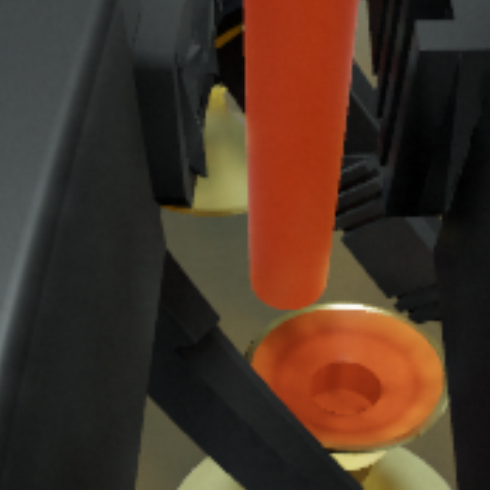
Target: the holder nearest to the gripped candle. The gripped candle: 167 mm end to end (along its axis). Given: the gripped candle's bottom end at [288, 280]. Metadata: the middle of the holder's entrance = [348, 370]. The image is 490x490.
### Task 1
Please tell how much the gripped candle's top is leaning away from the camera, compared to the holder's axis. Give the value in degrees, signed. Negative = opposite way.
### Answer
-18
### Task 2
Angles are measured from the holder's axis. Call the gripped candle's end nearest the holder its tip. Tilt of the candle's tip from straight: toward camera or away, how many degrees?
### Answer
Away, 18°
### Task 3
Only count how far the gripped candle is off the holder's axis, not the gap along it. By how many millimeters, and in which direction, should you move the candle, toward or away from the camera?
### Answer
1.0 mm toward the camera
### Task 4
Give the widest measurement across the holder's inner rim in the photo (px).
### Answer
185 px
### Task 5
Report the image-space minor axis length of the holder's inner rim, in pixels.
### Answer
131 px
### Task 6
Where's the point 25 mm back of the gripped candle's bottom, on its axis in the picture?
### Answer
[292, 198]
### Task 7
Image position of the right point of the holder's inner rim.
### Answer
[440, 375]
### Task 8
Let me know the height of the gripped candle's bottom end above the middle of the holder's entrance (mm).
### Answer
20.8 mm
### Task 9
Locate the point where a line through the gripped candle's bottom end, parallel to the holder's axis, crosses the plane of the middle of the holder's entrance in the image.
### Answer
[281, 360]
